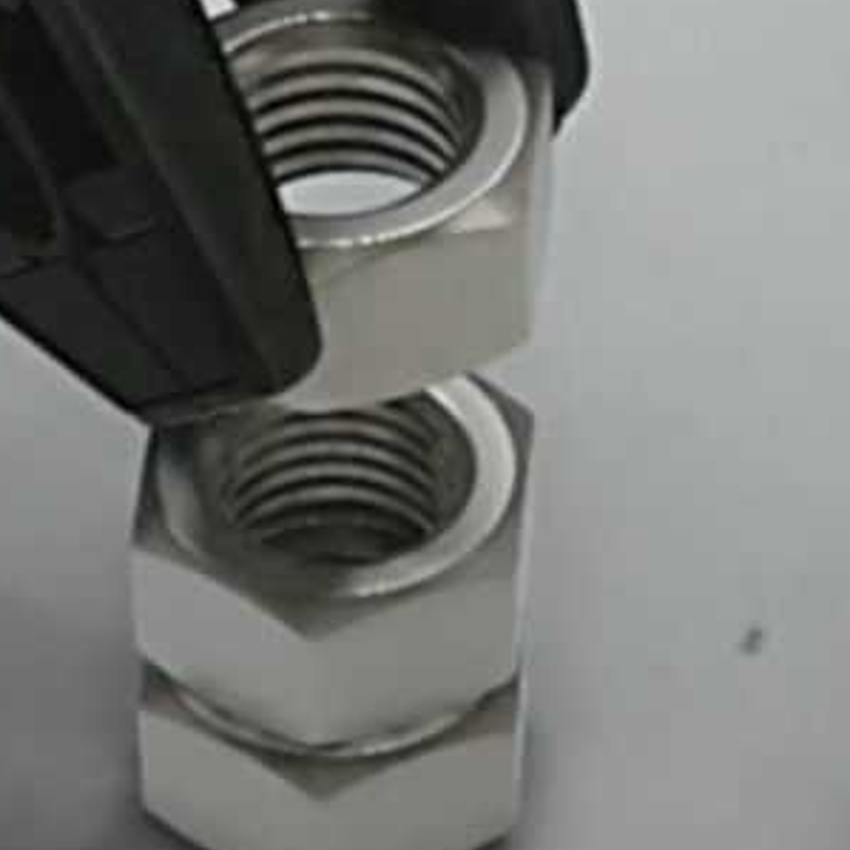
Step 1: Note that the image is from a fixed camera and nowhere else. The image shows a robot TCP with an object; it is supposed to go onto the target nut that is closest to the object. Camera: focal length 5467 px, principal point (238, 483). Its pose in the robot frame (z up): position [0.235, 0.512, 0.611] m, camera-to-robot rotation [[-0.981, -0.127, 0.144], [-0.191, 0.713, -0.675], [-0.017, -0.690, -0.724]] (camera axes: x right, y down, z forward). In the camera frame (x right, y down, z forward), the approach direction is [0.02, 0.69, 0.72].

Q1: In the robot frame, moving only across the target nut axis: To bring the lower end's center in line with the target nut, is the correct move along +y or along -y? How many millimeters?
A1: 0.0 mm

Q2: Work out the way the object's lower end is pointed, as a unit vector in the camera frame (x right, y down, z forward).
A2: [0.06, 0.70, 0.71]

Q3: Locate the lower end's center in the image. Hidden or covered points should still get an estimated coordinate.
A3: (344, 268)

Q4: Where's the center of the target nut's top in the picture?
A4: (337, 461)

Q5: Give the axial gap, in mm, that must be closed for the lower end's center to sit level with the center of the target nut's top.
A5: 16.4 mm

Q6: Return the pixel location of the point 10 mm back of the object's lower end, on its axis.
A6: (335, 141)

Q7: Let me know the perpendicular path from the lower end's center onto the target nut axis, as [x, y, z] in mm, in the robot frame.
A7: [0.4, 0.0, 0.0]

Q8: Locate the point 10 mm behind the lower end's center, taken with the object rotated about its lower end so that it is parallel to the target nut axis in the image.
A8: (343, 143)

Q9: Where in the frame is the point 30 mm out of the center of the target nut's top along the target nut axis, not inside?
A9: (335, 94)

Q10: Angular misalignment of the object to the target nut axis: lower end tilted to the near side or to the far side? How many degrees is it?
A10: Near side, 1°

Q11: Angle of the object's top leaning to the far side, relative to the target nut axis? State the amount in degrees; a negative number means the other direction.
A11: 1

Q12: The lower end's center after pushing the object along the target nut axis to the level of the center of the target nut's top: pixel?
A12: (345, 463)

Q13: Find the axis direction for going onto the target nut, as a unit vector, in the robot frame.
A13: [0.00, 0.00, -1.00]
